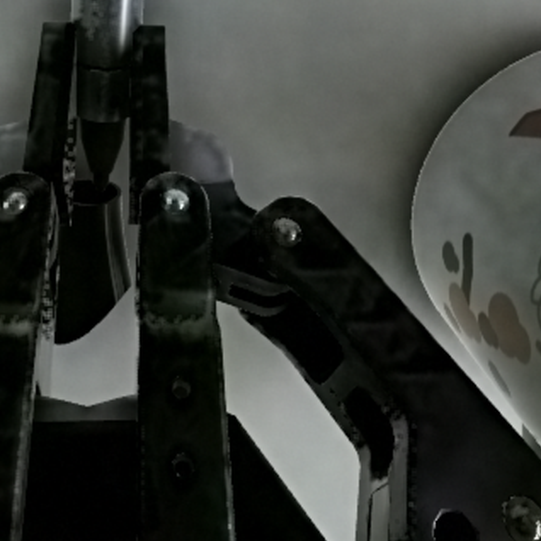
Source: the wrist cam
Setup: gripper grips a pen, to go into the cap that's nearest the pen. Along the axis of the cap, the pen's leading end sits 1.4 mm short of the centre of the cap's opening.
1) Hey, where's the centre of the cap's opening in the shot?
(89, 191)
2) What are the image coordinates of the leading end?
(100, 191)
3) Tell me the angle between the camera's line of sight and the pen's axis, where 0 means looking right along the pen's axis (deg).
54 degrees
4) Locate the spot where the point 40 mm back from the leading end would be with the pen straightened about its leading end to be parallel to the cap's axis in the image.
(108, 30)
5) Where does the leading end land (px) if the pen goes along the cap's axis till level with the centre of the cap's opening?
(100, 196)
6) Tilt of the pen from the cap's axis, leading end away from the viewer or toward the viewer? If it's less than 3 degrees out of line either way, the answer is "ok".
away
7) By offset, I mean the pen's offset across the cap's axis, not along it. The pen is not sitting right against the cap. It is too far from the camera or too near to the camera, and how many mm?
Too near to the camera, by 3 mm.
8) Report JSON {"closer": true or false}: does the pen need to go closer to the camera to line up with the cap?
{"closer": false}
